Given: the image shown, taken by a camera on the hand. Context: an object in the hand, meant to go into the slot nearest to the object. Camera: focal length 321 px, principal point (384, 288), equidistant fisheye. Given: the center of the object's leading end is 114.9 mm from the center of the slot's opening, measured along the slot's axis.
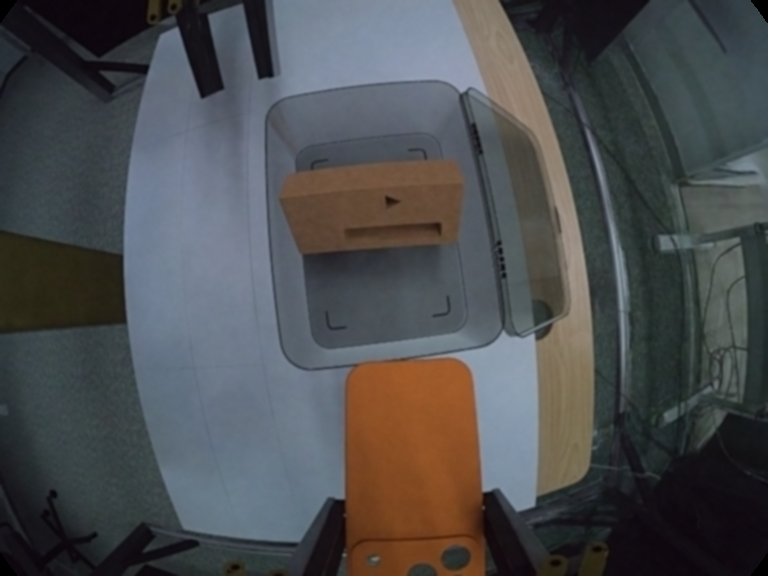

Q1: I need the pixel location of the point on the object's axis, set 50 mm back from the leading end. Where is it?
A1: (412, 444)

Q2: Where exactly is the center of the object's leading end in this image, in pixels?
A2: (408, 361)

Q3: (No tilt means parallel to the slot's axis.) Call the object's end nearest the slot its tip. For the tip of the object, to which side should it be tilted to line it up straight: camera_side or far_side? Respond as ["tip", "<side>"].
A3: ["tip", "far_side"]

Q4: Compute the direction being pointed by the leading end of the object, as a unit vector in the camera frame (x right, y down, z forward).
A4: [-0.02, -0.87, 0.50]

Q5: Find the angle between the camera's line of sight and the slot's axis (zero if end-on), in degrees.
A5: 43 deg

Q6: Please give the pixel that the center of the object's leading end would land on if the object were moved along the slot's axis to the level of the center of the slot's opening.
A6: (399, 229)

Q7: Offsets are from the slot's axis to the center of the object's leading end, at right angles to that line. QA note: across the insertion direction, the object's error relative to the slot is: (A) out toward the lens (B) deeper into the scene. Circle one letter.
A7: A

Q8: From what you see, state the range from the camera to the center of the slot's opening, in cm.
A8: 26.5 cm

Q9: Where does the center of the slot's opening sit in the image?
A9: (393, 232)

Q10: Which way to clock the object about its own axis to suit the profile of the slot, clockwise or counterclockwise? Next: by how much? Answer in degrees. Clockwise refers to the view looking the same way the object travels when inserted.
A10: counterclockwise, 1 deg

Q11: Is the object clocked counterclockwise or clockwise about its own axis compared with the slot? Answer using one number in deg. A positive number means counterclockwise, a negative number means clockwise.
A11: -1

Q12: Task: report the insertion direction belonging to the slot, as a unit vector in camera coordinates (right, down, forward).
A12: [-0.02, -0.80, 0.60]

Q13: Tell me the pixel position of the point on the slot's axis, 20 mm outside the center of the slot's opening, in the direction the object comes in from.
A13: (394, 249)
